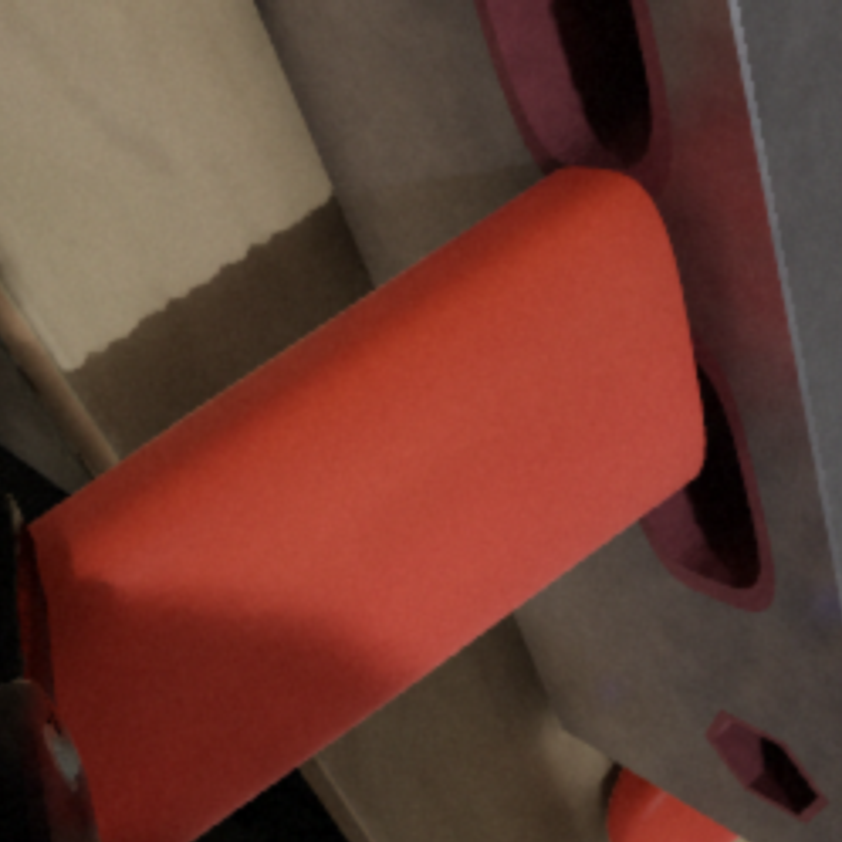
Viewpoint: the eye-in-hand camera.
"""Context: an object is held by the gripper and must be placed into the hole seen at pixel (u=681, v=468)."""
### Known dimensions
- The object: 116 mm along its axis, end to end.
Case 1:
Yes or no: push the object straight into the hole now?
No. Swing the object's tail end 4.4° toward the bottom of the picture, pivoting on its leading end. Shift the object 17.1 mm toward the bottom of the picture and 18.4 mm further from the camera. Then push it straight in.
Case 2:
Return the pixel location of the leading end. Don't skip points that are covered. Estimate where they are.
x=629, y=331
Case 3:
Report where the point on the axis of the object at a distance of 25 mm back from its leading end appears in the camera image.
x=463, y=447
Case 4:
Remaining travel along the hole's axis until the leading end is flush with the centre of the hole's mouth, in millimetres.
4.4 mm
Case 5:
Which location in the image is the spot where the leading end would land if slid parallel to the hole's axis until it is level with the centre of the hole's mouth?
x=655, y=310
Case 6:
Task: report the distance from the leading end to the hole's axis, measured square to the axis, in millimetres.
25.1
